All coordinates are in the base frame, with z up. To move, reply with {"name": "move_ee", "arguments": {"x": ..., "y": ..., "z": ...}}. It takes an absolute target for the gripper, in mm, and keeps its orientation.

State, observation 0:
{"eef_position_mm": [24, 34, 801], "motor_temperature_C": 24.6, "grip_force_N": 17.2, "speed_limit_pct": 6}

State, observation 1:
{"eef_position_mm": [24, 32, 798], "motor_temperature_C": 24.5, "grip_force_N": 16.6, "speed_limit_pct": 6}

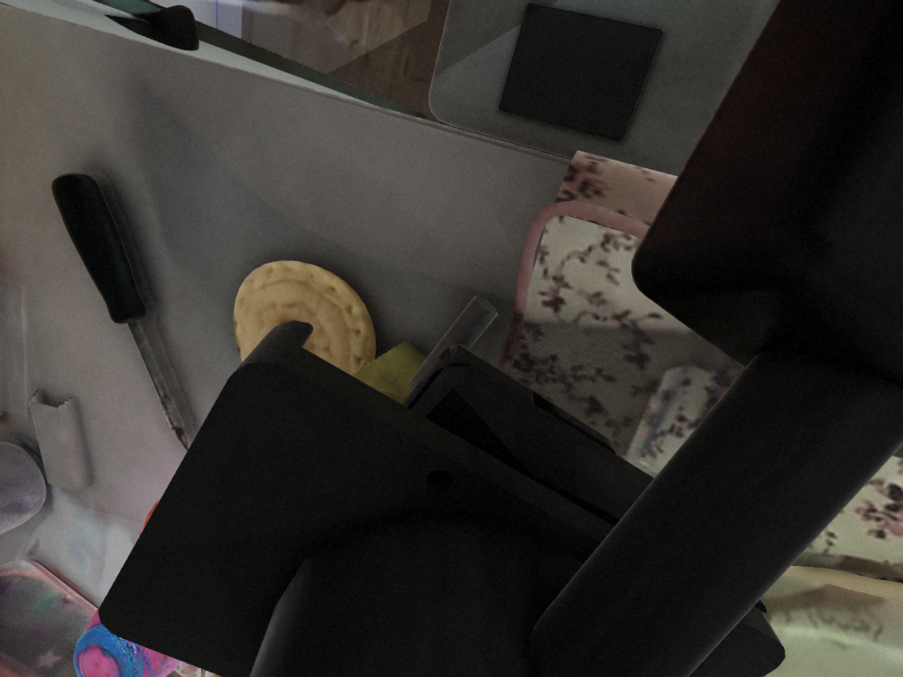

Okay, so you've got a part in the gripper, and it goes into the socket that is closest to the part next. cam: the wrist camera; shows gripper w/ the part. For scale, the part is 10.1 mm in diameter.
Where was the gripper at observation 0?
[24, 34, 801]
